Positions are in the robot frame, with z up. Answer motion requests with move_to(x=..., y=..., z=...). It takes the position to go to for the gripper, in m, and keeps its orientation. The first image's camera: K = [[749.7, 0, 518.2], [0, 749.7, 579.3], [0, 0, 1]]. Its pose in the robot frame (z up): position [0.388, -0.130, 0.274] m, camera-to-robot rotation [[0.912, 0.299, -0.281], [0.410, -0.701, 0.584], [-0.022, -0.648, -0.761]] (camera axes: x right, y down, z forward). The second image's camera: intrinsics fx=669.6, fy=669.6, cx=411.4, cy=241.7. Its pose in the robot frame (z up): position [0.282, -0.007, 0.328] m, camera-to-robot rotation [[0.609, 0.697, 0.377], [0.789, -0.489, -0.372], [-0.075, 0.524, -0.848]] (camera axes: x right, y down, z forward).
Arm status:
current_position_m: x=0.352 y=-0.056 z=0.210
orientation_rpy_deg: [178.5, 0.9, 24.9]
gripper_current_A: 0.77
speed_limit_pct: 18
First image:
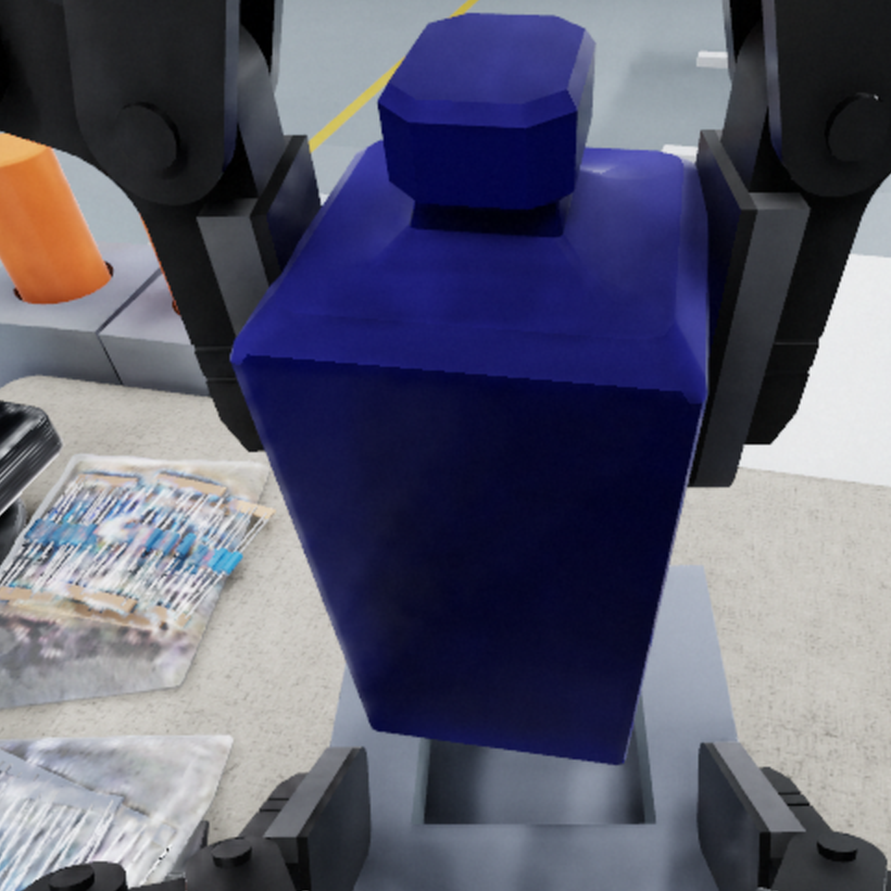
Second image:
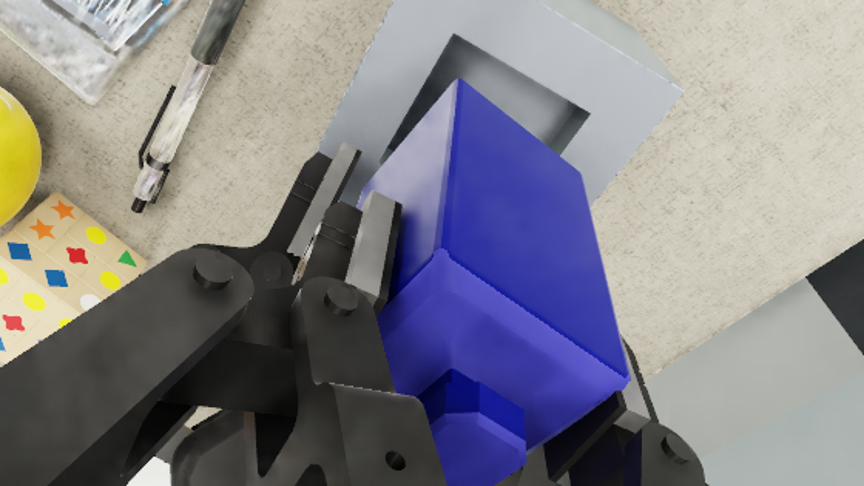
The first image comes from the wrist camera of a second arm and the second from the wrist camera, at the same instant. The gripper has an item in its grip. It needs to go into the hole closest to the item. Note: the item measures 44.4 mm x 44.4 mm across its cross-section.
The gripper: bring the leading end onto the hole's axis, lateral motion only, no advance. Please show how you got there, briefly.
Now at x=0.352 y=-0.056 z=0.210
Move by x=0.002 y=0.003 z=0.000
x: 0.352 + 0.002 = 0.354
y: -0.056 + 0.003 = -0.053
z: 0.210 + 0.000 = 0.210
=> move_to(x=0.354, y=-0.053, z=0.210)
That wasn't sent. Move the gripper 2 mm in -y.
move_to(x=0.352, y=-0.058, z=0.210)
